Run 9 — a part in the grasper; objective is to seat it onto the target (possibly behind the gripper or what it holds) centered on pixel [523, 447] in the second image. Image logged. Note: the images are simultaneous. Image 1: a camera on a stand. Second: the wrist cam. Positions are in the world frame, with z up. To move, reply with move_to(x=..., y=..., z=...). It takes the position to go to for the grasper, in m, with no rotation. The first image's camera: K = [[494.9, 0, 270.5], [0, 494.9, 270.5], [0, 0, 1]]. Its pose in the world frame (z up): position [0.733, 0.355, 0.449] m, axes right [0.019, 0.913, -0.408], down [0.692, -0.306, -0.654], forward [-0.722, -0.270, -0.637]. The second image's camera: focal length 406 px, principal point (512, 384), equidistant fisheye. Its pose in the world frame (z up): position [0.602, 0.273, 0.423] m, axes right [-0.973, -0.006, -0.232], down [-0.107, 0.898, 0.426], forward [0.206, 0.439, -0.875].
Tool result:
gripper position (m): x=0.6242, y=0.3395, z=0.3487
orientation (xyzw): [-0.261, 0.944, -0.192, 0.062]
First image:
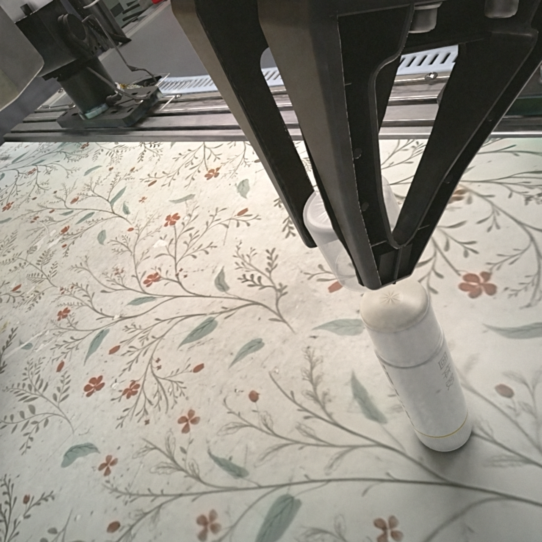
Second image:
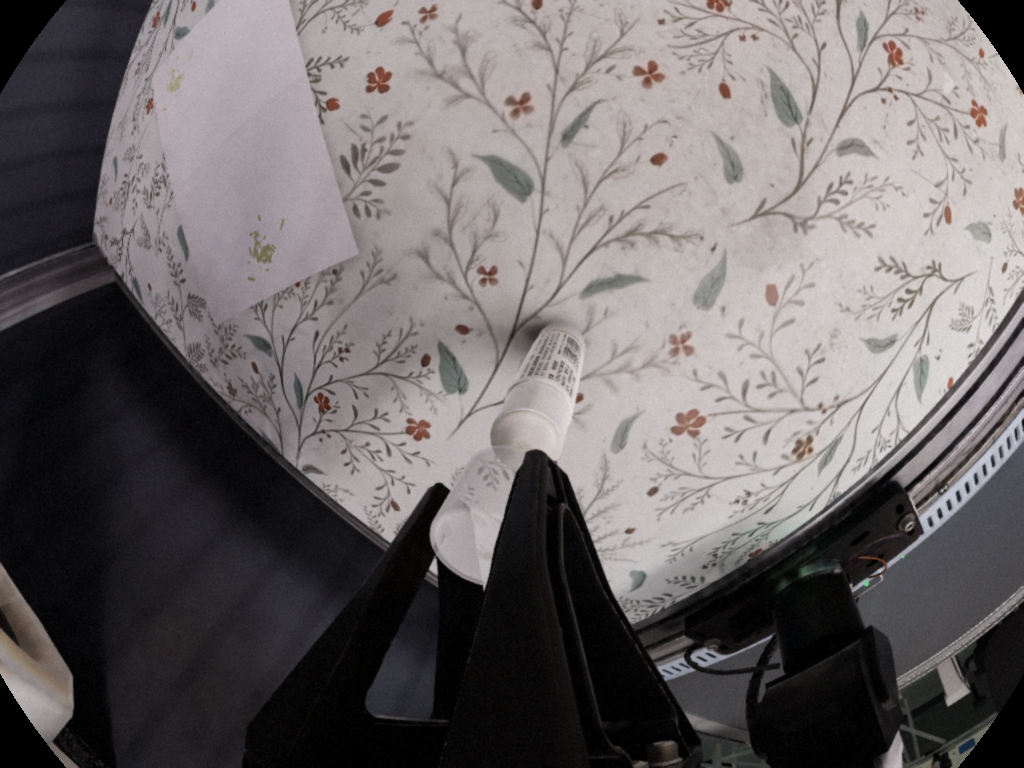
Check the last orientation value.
[-0.261, 0.944, -0.192, 0.062]
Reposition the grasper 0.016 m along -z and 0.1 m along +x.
move_to(x=0.7242, y=0.3395, z=0.3327)
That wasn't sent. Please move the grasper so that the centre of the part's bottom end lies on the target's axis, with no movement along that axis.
move_to(x=0.6244, y=0.3397, z=0.3487)
